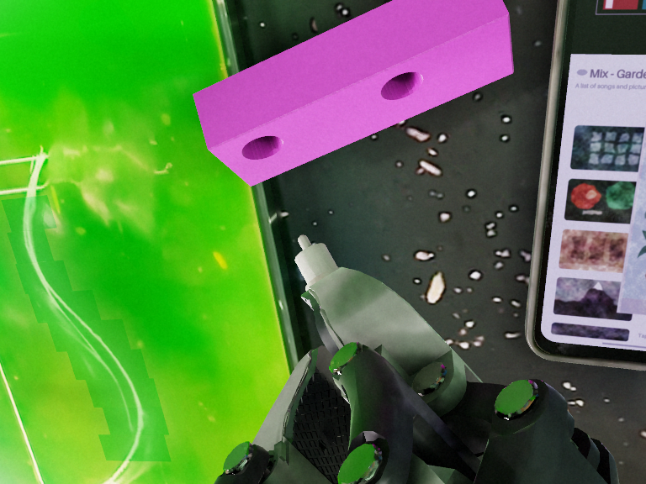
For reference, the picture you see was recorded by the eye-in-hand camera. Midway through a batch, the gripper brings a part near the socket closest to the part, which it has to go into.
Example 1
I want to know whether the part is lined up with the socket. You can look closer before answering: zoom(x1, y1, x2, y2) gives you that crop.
zoom(200, 80, 460, 340)
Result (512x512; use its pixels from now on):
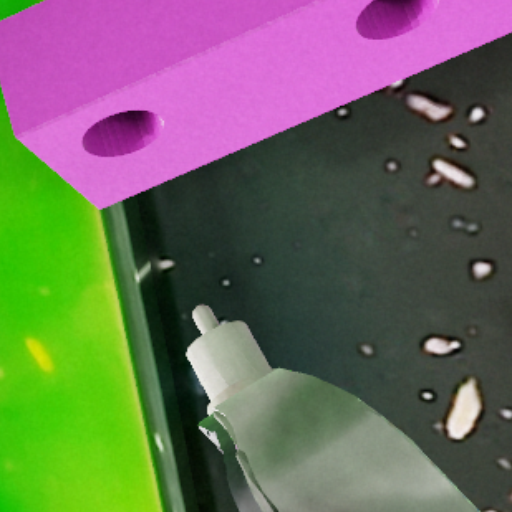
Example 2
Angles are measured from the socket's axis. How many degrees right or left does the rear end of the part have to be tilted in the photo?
10.4° left.
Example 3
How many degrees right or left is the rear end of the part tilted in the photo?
10.4° right.
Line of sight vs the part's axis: 68.3 degrees
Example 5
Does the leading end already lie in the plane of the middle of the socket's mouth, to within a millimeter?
No
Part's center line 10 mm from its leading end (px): (228, 362)
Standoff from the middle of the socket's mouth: 32.0 mm
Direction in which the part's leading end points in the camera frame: [-0.45, -0.82, 0.35]
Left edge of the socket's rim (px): (82, 146)
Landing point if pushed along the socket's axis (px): (141, 125)
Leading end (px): (198, 306)
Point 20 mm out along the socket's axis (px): (156, 244)
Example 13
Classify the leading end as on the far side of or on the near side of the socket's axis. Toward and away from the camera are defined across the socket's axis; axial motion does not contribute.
Near side
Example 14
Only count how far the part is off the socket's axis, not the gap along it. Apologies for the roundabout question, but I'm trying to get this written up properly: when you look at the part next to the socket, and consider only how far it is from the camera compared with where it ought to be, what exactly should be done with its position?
Move it farther from the camera
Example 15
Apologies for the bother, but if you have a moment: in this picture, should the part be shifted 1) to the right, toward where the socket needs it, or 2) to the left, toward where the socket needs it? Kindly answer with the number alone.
2
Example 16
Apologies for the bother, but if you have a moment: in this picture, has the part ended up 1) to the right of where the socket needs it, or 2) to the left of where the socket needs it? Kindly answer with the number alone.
1
